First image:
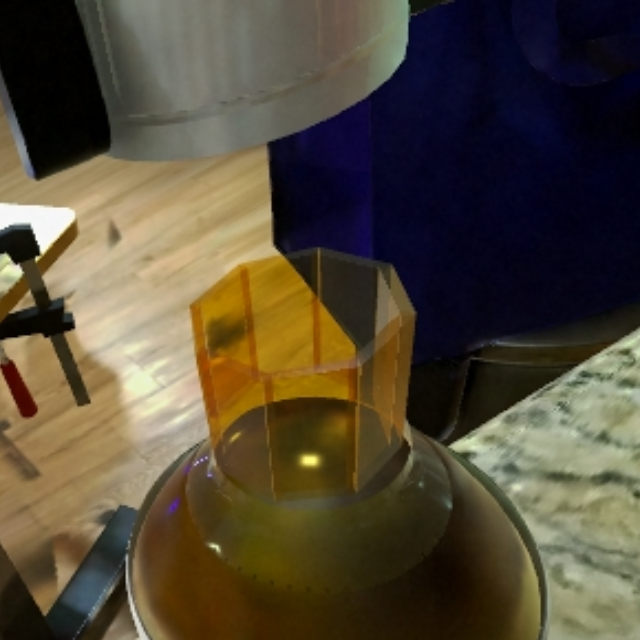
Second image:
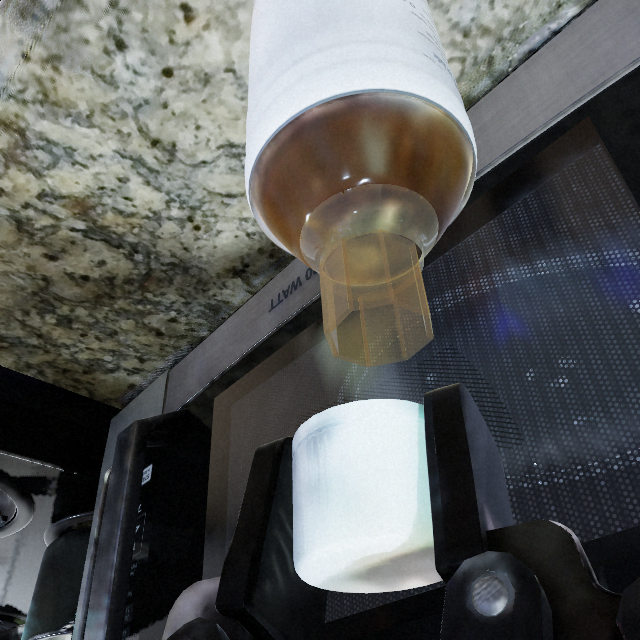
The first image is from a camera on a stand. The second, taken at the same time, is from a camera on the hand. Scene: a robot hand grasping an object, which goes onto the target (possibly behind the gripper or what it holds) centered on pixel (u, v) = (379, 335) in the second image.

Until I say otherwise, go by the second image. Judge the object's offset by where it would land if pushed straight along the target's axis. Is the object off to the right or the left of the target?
It's off to the left.
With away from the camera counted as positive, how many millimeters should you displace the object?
2.9 mm
